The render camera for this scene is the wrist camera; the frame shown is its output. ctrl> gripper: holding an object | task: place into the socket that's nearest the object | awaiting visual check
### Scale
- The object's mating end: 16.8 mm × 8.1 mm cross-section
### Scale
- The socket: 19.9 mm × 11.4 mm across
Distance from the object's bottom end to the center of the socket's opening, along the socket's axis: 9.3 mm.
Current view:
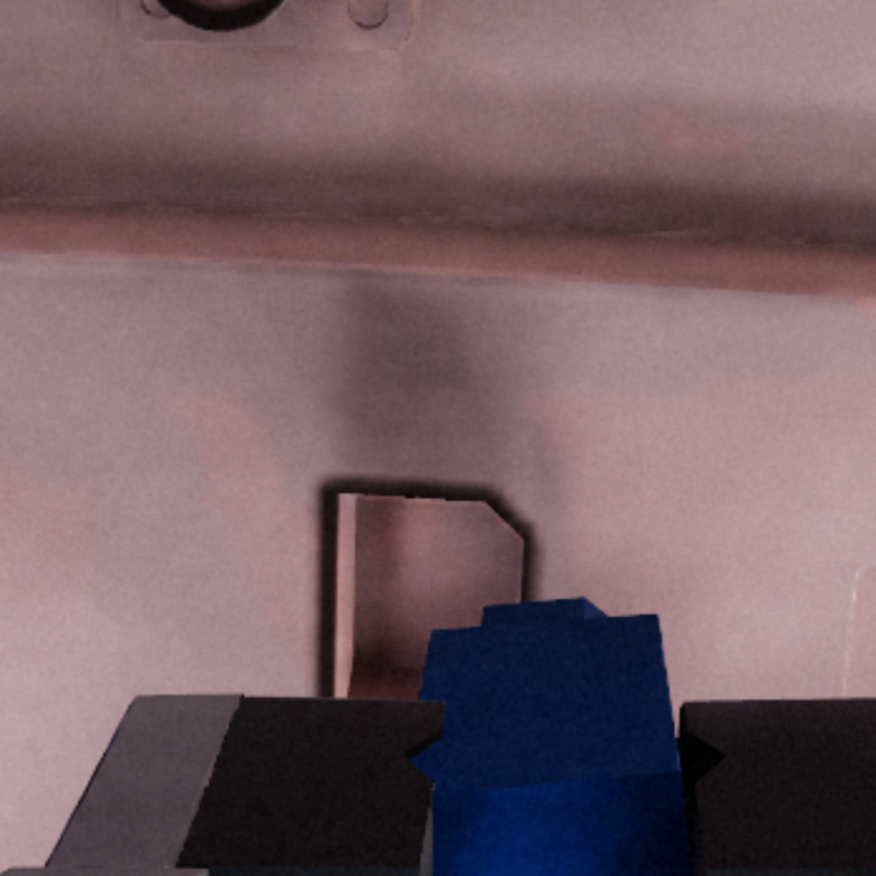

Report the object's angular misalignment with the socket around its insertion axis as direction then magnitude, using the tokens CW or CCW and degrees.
CCW 8
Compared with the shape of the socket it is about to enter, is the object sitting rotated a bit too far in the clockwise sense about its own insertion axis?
No
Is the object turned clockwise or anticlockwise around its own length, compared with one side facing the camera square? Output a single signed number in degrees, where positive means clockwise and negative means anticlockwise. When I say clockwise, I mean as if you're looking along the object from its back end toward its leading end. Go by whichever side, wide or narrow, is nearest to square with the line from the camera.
-6
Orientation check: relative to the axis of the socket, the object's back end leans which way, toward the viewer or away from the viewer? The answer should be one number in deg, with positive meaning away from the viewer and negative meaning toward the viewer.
-10
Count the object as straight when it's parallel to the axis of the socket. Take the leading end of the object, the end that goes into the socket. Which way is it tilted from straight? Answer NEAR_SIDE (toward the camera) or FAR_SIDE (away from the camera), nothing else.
FAR_SIDE
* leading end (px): (564, 739)
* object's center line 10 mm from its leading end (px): (563, 831)
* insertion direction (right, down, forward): [-0.02, -0.27, 0.96]
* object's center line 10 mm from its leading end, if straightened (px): (563, 862)
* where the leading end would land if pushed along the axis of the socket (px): (566, 645)
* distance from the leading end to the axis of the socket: 9 mm
